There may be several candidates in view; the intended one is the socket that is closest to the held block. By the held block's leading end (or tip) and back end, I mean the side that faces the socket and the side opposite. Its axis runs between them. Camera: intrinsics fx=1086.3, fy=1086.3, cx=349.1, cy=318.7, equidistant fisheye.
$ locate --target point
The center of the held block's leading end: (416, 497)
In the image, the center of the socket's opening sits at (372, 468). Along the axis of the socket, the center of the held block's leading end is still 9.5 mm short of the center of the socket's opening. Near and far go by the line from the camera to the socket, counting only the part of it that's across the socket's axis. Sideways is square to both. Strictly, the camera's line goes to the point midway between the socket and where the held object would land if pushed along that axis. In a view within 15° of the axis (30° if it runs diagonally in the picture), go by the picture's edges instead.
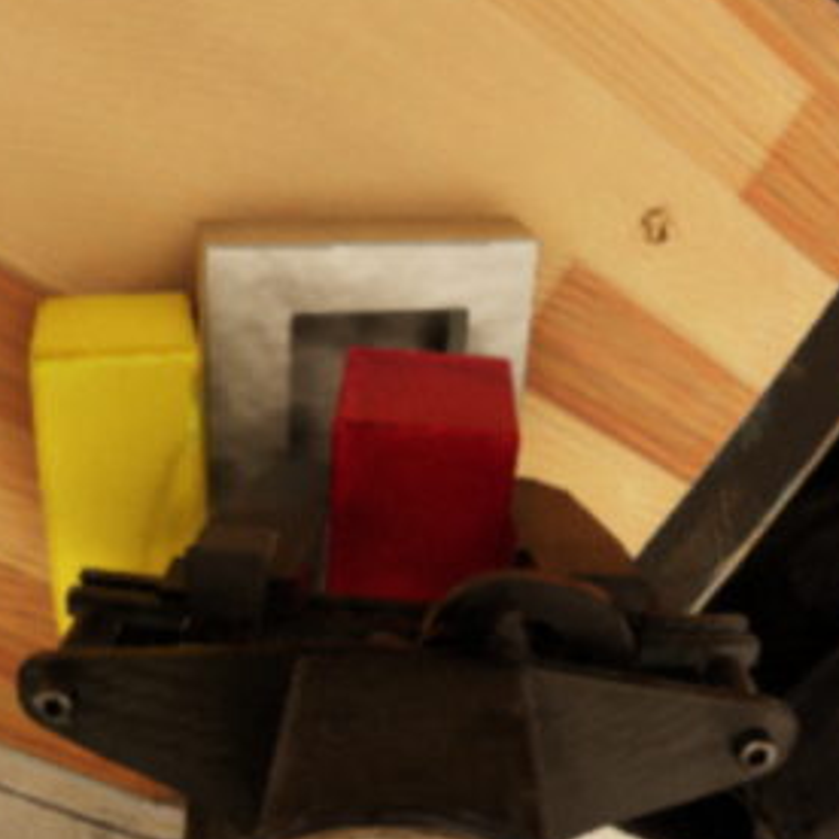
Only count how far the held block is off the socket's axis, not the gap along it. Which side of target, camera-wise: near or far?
Far.
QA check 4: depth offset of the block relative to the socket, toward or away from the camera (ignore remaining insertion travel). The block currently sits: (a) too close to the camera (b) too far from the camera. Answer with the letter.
b
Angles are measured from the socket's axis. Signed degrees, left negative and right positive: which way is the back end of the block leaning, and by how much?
-15°
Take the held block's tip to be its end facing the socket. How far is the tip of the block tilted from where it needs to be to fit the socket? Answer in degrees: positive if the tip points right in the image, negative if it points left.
+15°
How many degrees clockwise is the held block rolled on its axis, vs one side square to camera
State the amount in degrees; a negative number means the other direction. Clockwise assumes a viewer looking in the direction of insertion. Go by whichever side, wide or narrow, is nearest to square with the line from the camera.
2
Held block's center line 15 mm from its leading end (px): (414, 541)
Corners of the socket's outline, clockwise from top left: (290, 313), (470, 307), (442, 597), (284, 610)
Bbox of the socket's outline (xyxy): [284, 307, 470, 610]
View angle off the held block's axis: 31°
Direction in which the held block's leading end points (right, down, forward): [0.08, -0.37, 0.93]
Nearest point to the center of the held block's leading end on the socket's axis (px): (384, 493)
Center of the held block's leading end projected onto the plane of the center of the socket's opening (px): (404, 473)
